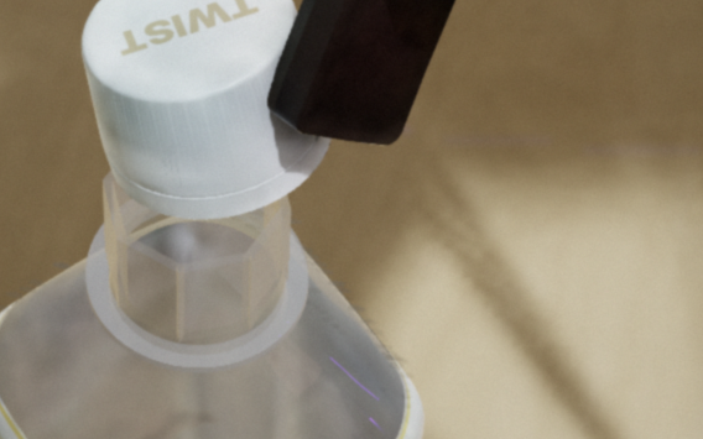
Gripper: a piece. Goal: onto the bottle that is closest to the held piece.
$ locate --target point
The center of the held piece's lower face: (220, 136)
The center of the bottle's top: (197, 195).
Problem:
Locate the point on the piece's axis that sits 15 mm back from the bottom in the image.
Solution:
(198, 58)
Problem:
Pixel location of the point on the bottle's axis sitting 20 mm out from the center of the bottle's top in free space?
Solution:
(197, 111)
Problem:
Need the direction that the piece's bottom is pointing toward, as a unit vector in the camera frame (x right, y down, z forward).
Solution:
[0.16, 0.71, 0.69]
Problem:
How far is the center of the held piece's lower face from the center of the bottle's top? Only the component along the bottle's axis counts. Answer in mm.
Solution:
9 mm
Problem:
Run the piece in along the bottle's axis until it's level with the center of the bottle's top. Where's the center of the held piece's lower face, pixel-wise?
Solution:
(220, 174)
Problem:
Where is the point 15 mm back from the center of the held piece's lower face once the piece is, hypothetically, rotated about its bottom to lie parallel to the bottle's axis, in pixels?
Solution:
(221, 71)
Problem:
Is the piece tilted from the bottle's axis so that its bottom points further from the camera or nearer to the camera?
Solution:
nearer
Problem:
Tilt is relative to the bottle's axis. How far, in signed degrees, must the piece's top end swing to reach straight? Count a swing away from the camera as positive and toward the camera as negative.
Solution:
-9.8°
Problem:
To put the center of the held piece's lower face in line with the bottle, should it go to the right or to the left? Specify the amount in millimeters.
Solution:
left, 3 mm
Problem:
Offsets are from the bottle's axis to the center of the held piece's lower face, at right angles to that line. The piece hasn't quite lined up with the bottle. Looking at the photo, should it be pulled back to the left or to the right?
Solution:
It should be pulled back to the left.
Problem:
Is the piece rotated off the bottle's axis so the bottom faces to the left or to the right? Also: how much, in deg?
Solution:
right, 11.9 degrees
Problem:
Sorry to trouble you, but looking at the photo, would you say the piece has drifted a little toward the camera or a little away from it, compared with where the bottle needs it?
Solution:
away
